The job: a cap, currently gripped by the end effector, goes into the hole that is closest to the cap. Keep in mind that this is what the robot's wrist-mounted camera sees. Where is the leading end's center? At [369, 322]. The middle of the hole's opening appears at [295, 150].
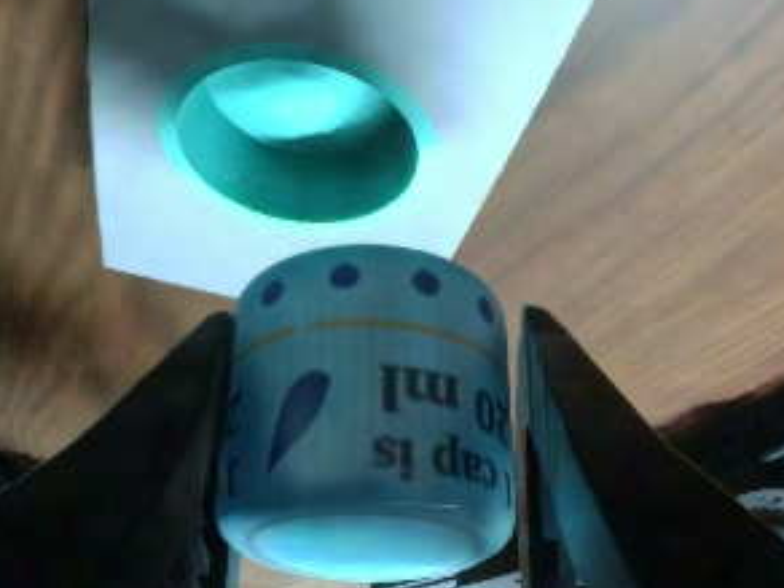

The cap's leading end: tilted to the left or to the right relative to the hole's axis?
left
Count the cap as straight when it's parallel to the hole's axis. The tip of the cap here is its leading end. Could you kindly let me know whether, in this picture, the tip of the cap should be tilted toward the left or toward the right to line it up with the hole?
The tip should be tilted toward the right.
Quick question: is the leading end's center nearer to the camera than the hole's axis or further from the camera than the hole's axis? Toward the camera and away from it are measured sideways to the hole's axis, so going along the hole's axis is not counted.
nearer
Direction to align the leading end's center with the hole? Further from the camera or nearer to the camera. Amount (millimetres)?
further, 3.3 mm
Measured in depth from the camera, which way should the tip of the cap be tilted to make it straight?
Toward the camera
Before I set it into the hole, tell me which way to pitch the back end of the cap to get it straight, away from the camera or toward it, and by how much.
Away from the camera by 6°
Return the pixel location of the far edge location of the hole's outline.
[289, 220]
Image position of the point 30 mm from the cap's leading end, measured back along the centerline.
[364, 549]
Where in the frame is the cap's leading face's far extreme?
[353, 387]
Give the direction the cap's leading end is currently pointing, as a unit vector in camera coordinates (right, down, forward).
[0.01, -0.65, 0.76]
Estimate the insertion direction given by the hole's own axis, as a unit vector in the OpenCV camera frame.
[0.09, -0.71, 0.69]
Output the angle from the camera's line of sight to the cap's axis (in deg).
56°
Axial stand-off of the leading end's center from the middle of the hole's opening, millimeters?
29.0 mm
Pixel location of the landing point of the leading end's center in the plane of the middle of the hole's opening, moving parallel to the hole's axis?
[387, 150]
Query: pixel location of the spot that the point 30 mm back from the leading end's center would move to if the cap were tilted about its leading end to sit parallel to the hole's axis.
[343, 554]
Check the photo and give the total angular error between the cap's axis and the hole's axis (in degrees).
7°
